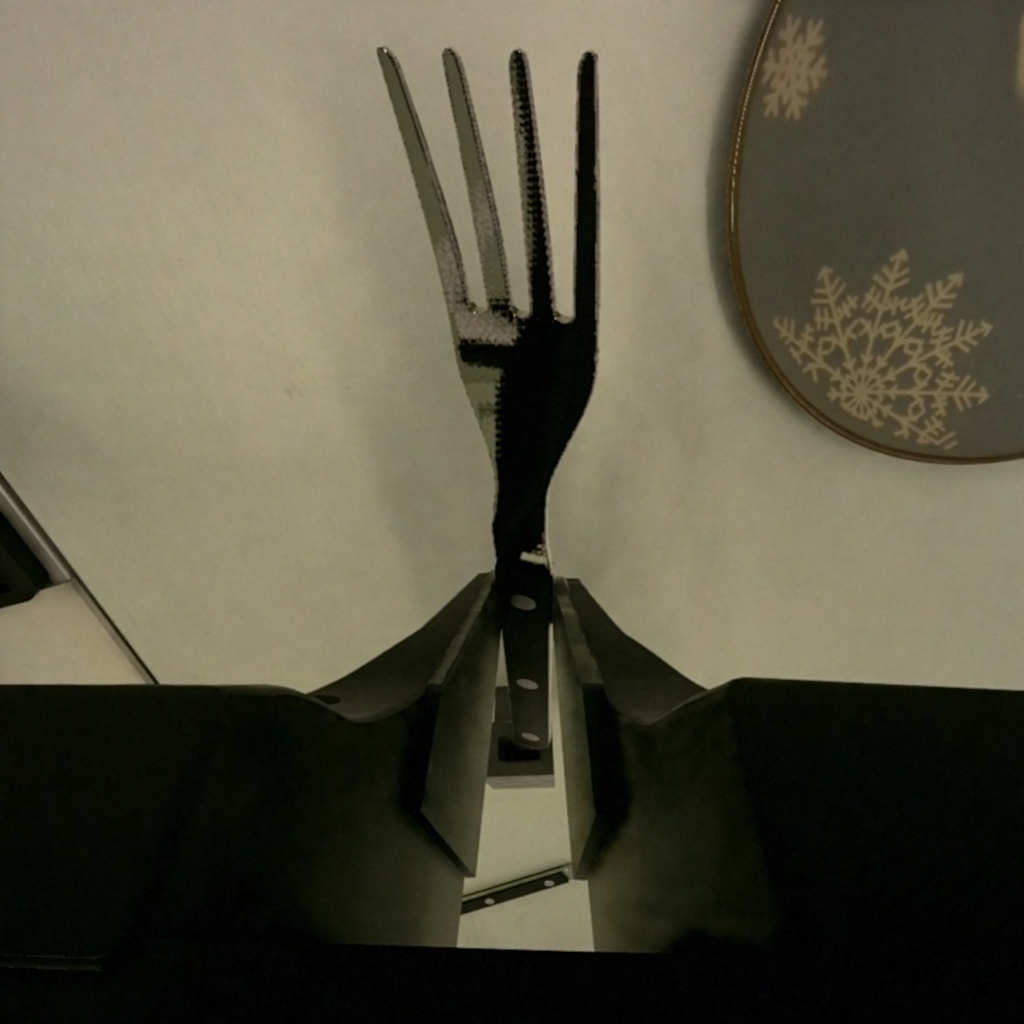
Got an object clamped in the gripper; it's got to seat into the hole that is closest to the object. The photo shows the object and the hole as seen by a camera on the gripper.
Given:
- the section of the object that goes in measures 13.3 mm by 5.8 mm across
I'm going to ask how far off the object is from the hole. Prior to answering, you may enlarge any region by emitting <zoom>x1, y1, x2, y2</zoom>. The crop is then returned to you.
<zoom>460, 670, 580, 790</zoom>
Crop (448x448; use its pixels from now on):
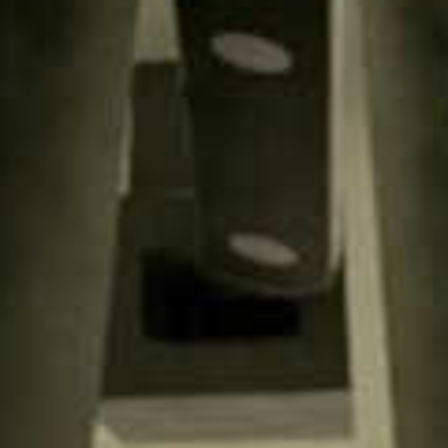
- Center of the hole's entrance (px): (219, 292)
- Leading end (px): (271, 263)
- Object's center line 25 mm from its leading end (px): (267, 172)
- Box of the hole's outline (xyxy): [140, 242, 301, 342]
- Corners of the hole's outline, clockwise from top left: (140, 248), (297, 242), (301, 336), (141, 342)
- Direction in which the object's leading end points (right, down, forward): [0.04, 0.63, 0.78]
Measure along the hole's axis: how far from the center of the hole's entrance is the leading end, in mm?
Unclear from nearly end-on: about 0 to 21 mm. A look from the side would settle it.
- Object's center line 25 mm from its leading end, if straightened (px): (262, 220)
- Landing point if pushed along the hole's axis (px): (277, 287)
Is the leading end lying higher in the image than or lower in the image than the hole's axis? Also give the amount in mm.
0.5 mm higher
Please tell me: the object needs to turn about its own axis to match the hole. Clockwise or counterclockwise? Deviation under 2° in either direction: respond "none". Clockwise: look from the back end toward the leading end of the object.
Counterclockwise
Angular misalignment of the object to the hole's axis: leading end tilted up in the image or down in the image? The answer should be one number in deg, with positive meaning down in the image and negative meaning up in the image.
+9.7
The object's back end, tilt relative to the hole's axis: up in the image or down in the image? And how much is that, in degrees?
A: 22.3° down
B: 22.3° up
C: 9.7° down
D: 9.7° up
D
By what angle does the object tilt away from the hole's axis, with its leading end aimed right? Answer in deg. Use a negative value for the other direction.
-1.3
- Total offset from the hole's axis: 6.1 mm
